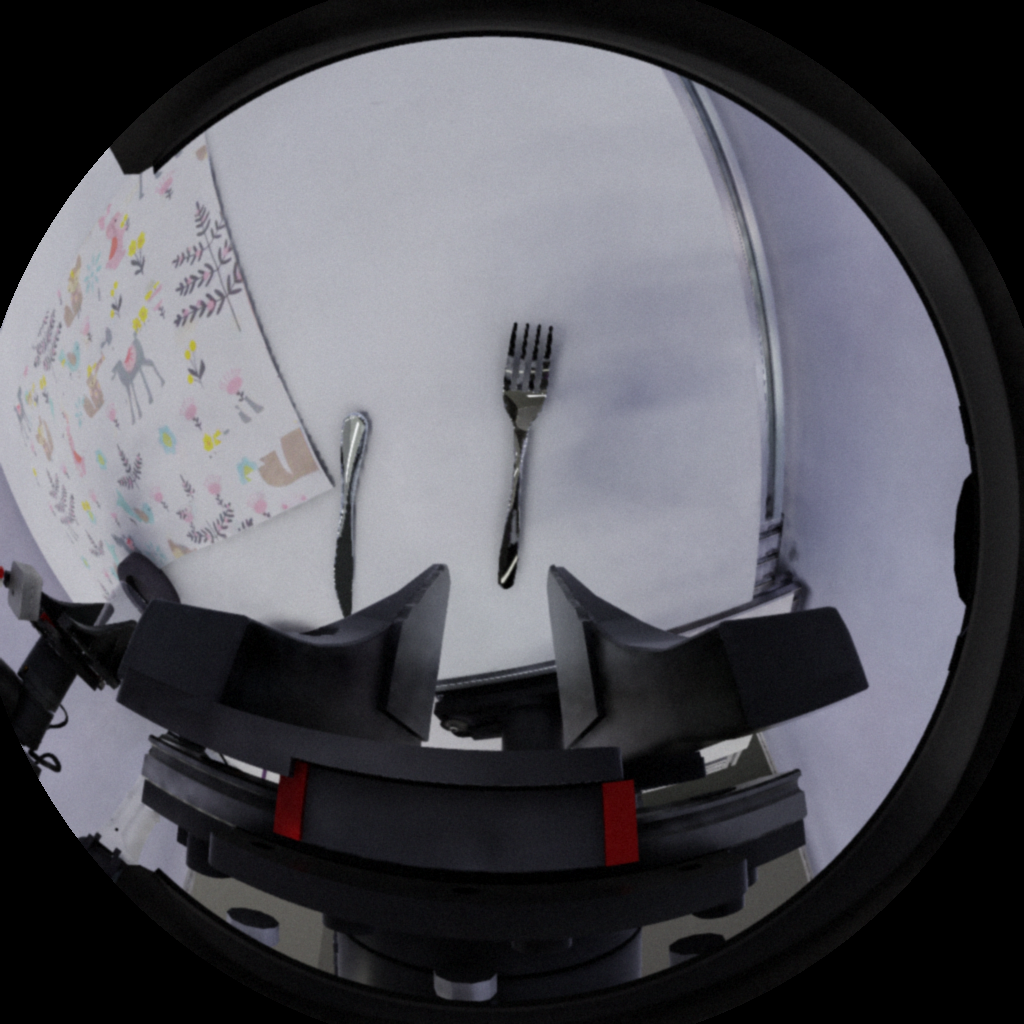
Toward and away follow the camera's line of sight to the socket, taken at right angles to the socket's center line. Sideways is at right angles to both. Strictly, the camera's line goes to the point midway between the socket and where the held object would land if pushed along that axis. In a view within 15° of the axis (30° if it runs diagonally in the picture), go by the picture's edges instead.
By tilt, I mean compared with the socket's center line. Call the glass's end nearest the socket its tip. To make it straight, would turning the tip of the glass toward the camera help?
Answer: No
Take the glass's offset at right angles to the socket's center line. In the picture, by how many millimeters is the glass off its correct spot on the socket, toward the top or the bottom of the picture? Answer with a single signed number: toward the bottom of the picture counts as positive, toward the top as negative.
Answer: -3.5 mm
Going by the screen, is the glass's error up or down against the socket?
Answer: The error is up on the screen.
